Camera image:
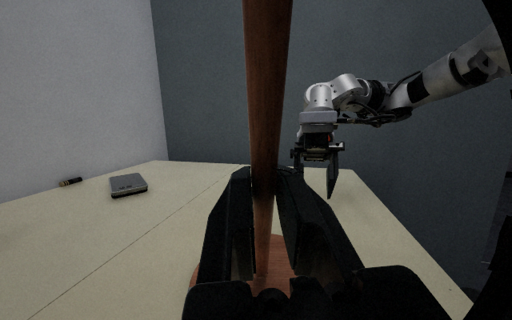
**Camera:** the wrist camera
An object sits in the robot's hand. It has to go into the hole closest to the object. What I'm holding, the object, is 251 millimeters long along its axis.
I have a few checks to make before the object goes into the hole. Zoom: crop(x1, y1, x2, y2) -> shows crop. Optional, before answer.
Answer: crop(230, 200, 330, 300)
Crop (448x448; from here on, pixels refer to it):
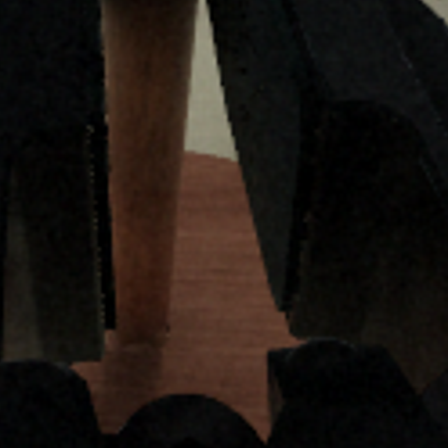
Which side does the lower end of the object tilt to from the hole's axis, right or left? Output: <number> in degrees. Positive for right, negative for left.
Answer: 0
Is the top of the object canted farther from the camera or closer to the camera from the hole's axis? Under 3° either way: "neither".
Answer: closer
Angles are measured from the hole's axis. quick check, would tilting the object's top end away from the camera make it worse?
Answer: no
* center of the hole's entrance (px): (140, 329)
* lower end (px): (143, 309)
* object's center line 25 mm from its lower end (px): (143, 275)
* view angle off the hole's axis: 47°
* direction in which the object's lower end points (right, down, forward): [0.02, 0.70, 0.71]
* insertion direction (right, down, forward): [0.01, 0.98, 0.21]
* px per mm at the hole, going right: 4.3
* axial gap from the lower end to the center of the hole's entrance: 5.2 mm
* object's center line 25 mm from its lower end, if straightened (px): (142, 215)
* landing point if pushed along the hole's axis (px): (143, 328)
